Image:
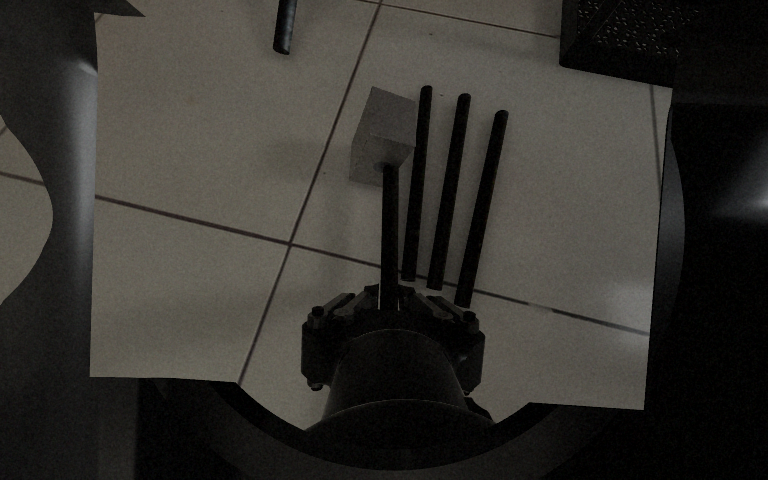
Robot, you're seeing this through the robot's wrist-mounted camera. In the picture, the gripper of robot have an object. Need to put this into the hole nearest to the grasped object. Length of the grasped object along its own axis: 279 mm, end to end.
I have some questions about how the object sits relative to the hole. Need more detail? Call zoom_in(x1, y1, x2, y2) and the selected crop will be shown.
zoom_in(350, 130, 450, 230)
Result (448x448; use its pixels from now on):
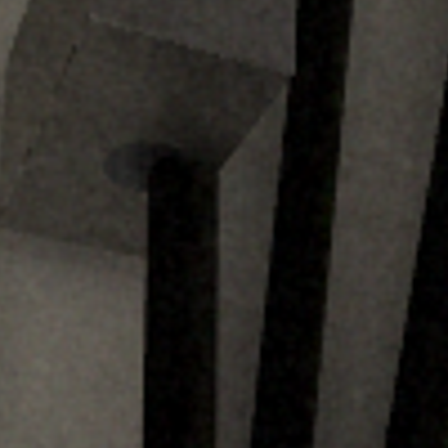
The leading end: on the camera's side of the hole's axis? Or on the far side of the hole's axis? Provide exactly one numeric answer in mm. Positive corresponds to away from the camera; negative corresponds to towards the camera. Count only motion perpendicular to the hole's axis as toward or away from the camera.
0
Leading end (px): (184, 174)
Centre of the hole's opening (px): (147, 166)
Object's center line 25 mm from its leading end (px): (182, 263)
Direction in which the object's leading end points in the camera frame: [0.02, -0.96, 0.27]
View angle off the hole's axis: 57°
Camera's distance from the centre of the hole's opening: 28.0 cm
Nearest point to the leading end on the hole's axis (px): (147, 174)
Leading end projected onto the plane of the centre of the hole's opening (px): (184, 167)
